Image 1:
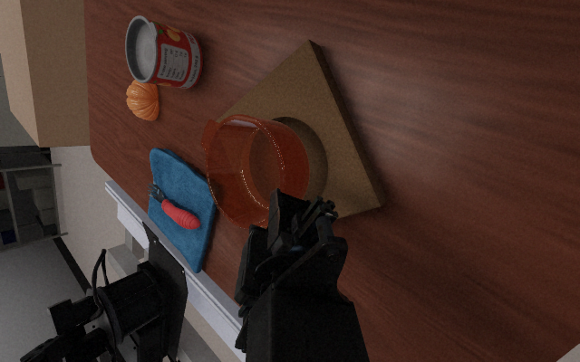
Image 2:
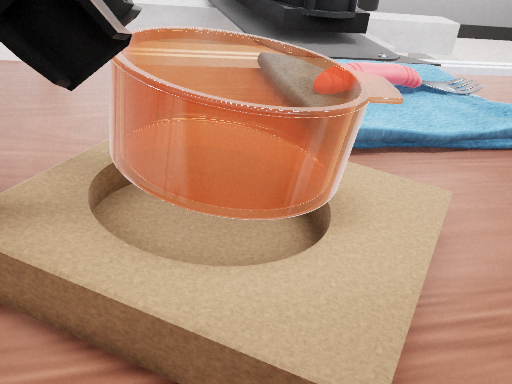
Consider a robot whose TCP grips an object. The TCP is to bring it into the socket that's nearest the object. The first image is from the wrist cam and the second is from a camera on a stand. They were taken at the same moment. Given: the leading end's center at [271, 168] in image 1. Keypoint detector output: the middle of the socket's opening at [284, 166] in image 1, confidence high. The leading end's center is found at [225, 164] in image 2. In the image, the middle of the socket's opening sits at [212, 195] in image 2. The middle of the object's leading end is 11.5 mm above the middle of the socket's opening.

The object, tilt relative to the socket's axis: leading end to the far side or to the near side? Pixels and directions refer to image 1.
near side
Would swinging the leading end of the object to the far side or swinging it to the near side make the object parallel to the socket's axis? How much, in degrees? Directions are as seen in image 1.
2° to the far side
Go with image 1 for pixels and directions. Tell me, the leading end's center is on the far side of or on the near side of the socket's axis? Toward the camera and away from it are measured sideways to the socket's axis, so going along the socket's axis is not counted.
far side
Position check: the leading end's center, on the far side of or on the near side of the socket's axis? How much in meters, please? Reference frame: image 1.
0.0052 m to the far side
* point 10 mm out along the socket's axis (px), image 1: [277, 167]
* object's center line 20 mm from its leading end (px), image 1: [255, 171]
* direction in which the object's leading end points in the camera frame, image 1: [0.60, -0.14, 0.78]
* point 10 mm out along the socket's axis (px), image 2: [214, 171]
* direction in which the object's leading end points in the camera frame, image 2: [-0.18, 0.87, 0.45]
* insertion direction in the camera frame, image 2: [-0.13, 0.88, 0.46]
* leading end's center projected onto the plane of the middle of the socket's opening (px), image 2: [222, 192]
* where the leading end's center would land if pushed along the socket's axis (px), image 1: [279, 166]
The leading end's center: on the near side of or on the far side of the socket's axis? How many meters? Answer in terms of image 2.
0.0039 m to the far side
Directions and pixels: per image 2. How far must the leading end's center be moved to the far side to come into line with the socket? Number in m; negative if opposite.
-0.0039
